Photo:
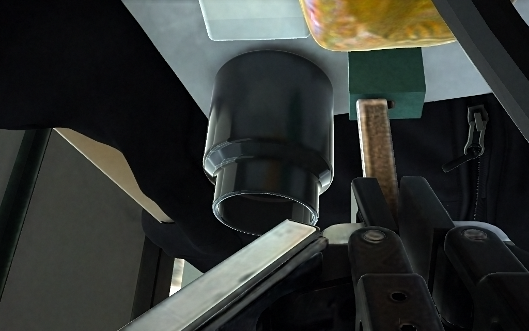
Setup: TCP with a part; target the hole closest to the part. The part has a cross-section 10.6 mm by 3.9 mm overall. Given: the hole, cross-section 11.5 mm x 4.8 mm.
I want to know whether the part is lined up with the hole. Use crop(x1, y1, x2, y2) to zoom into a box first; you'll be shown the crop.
crop(300, 60, 460, 220)
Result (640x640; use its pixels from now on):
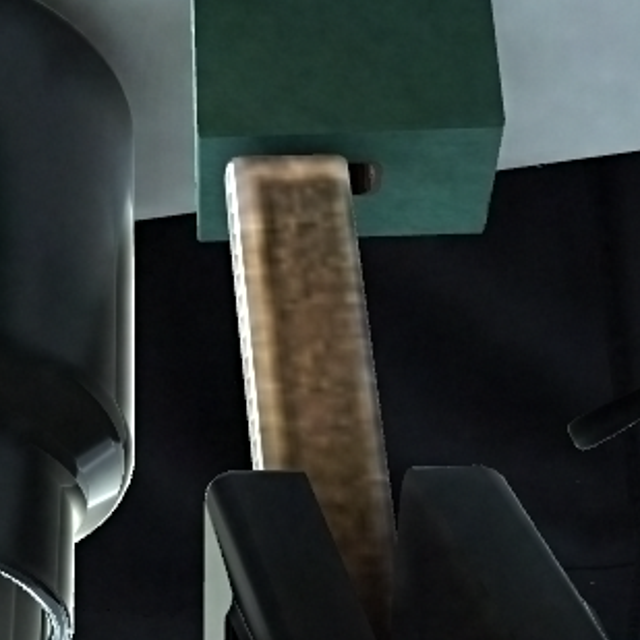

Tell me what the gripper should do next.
Swing the part's back end 3° left, pivoting on its leading end. Twist it 4° counterclockwise, as seen from its back end. Move the part 2.0 mm right and 4.4 mm away from the camera. Then guide it straight in.

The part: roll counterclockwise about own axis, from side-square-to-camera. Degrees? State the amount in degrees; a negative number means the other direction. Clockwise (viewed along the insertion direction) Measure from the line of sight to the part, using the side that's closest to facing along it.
-10
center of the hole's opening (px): [308, 180]
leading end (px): [284, 164]
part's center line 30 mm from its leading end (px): [318, 462]
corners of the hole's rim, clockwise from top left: [243, 166], [375, 162], [371, 194], [242, 198]
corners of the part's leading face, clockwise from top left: [226, 152], [348, 149], [342, 175], [222, 178]
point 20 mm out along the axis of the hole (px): [319, 368]
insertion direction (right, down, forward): [0.06, -0.86, 0.50]
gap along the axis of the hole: 1.2 mm
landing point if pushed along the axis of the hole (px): [284, 152]
